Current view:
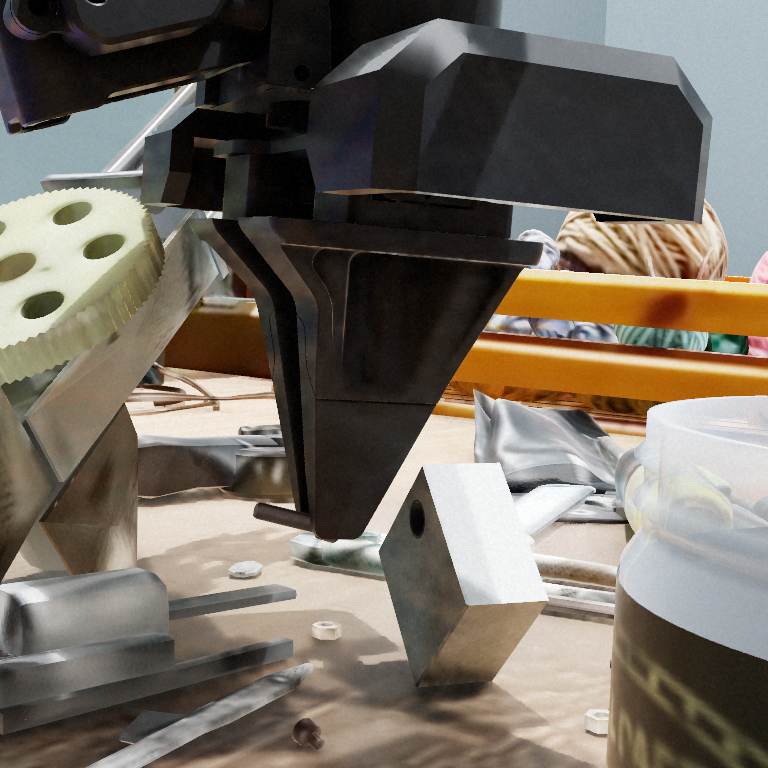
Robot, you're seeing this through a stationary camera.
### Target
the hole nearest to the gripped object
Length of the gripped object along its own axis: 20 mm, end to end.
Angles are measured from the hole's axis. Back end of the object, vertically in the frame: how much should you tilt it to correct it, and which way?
14.6°, down
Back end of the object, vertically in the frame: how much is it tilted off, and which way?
14.6°, up
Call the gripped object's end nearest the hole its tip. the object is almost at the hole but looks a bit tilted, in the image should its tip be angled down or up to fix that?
its tip should be angled up.
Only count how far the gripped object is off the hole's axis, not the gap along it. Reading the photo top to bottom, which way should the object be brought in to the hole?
Toward the top
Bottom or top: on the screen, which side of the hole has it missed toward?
bottom
